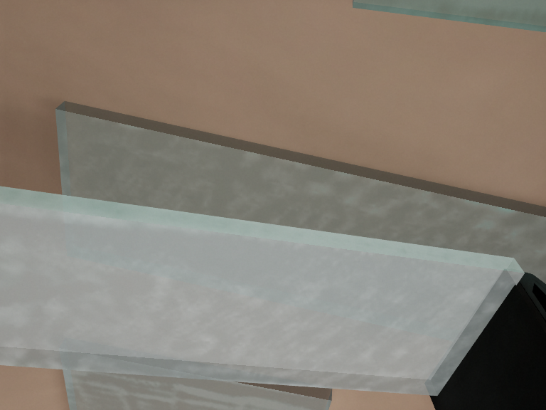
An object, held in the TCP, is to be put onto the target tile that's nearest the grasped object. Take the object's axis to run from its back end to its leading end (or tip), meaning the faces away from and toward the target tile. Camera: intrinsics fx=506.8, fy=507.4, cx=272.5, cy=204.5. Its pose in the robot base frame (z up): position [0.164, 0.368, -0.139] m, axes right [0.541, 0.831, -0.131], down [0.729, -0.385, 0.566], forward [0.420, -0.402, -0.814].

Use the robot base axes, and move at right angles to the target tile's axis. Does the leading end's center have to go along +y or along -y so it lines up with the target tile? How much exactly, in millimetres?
+y, 13 mm
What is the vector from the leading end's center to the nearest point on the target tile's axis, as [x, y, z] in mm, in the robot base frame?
[9.2, 13.2, 0.0]
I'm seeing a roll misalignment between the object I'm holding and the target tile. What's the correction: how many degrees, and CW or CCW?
4° CCW
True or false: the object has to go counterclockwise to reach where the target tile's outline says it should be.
True.
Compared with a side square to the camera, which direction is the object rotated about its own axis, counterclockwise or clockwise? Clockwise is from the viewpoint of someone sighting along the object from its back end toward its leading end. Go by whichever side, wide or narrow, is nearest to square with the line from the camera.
Clockwise
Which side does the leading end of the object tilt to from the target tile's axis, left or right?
Left
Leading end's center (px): (213, 296)
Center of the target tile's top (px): (335, 250)
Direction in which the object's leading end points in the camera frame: [-0.10, -0.58, 0.81]
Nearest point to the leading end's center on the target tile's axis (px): (332, 310)
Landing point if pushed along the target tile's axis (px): (231, 239)
